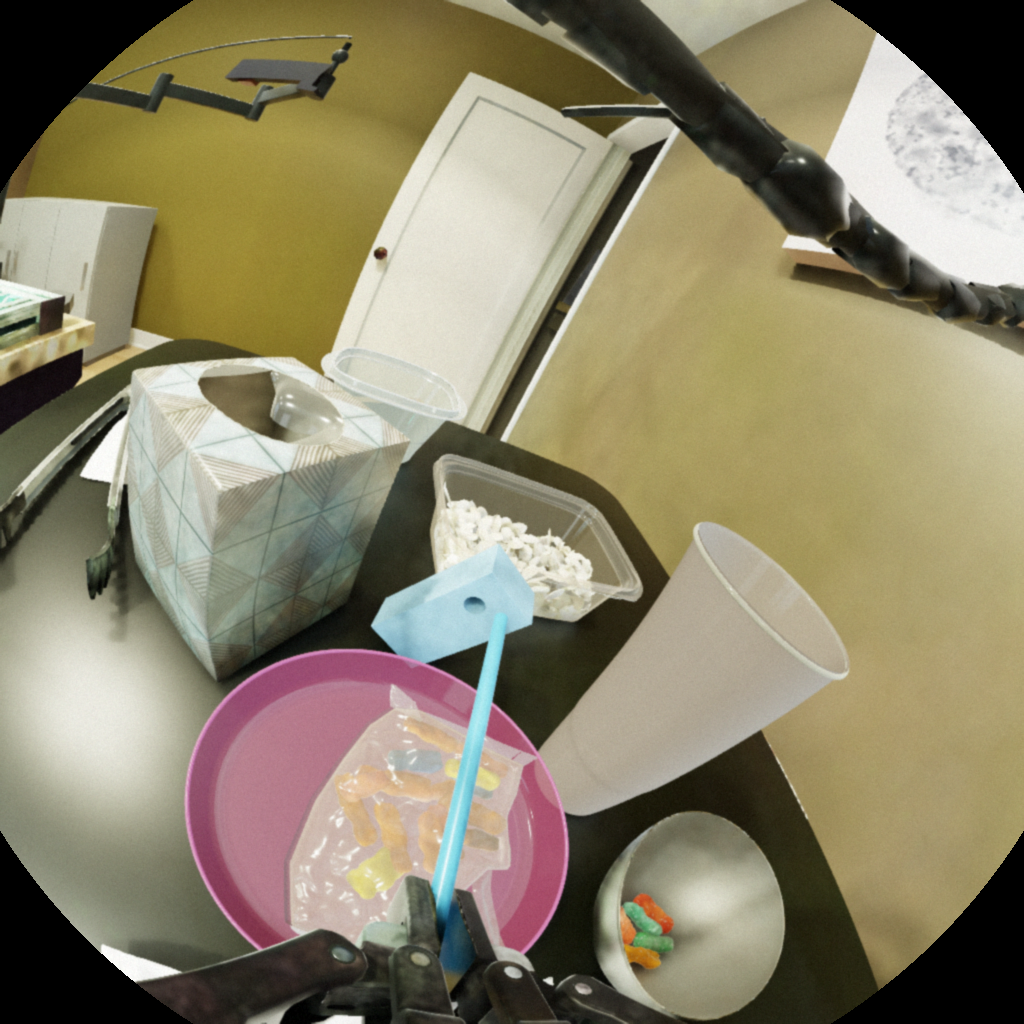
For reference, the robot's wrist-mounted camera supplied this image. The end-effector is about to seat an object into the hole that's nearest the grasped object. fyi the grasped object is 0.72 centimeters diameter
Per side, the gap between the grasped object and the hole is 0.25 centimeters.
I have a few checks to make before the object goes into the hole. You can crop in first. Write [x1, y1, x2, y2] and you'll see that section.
[440, 550, 560, 670]
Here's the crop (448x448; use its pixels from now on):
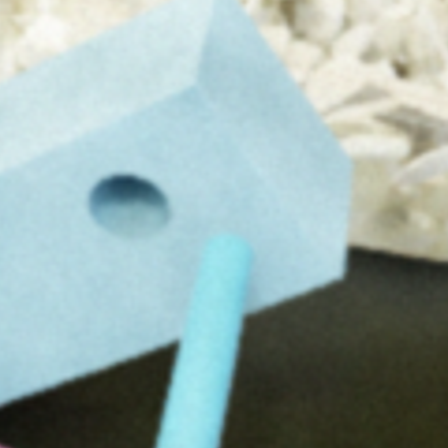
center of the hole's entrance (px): [129, 207]
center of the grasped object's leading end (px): [229, 249]
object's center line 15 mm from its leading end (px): [212, 326]
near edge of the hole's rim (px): [135, 176]
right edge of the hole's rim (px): [170, 217]
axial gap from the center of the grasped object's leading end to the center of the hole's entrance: 11 mm
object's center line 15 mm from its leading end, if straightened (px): [215, 323]
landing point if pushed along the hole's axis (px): [238, 197]
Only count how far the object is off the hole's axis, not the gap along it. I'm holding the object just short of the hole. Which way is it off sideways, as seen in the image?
Right.
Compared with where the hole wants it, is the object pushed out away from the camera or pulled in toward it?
Pulled in
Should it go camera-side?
No.
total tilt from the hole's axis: 3°
